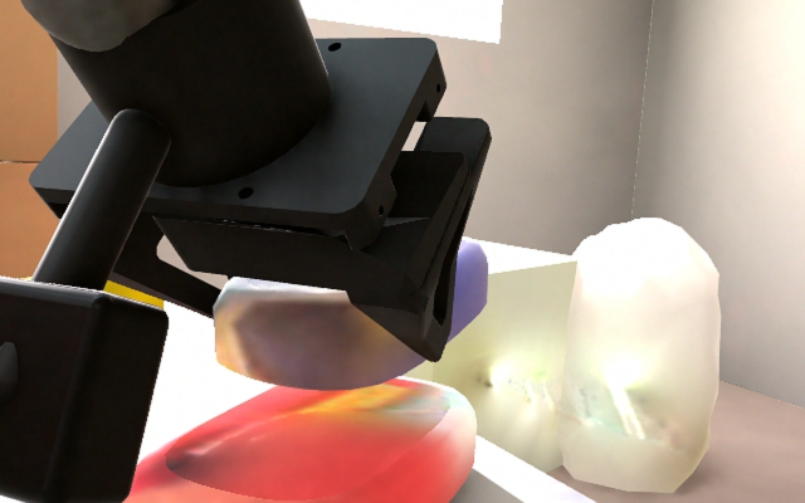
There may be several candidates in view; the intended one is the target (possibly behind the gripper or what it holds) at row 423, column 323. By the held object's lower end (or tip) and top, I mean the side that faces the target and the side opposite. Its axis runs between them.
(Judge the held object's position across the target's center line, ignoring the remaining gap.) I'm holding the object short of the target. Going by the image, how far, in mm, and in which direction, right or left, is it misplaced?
13.3 mm, right
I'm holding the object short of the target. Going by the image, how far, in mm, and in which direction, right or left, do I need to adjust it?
13.3 mm, left
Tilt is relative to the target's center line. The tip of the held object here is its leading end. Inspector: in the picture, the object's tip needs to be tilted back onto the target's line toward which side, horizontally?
Left
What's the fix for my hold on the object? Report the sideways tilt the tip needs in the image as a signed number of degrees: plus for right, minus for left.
-3°
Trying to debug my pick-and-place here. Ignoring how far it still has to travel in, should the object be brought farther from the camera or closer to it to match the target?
Closer
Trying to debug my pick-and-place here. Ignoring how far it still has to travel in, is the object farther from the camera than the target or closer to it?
Farther
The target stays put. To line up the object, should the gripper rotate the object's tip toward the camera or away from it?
Rotate the tip 5° toward the camera.
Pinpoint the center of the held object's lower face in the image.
(364, 331)
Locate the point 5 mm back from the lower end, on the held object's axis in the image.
(364, 318)
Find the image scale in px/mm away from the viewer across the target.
1.0
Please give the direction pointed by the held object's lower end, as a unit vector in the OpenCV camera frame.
[-0.01, 0.97, 0.23]
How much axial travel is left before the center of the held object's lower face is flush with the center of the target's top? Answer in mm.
27.0 mm
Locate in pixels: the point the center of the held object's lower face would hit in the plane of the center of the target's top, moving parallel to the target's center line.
(361, 399)
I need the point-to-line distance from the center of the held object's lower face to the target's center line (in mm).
29.6
